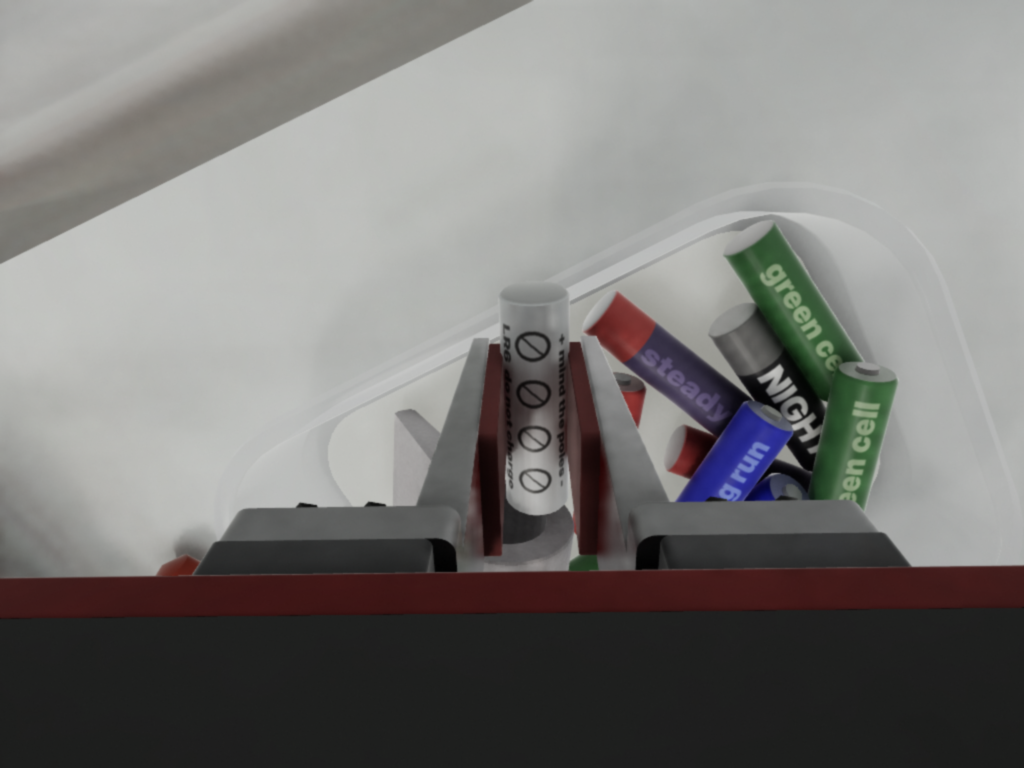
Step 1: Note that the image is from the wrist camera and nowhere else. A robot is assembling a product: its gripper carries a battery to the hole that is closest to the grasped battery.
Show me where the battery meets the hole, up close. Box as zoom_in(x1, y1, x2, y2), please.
zoom_in(390, 240, 750, 600)
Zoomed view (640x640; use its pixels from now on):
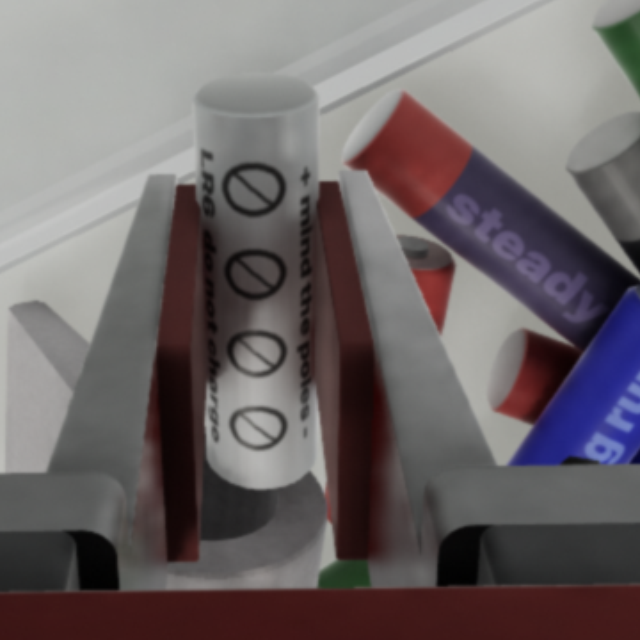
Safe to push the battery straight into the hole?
No. Swing the battery's tail end 6.6° to the right and 2.2° away from the viewer, pivoting on its leading end. Shift the battery 7.2 mm to the left. Then slide it straight in.
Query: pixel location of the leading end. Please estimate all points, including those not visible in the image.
[262, 468]
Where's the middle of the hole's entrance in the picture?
[202, 492]
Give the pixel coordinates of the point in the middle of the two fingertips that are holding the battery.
[258, 269]
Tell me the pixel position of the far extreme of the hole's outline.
[208, 450]
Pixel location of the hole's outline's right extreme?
[279, 501]
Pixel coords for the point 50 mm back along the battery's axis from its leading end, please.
[255, 92]
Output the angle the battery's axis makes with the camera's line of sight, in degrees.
54.2°
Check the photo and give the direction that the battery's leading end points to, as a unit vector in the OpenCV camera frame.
[0.03, 0.90, 0.44]
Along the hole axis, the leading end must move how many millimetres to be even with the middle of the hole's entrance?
4.5 mm
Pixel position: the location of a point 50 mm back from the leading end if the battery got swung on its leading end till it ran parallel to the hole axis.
[308, 89]
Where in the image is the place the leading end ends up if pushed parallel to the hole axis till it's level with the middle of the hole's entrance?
[258, 497]
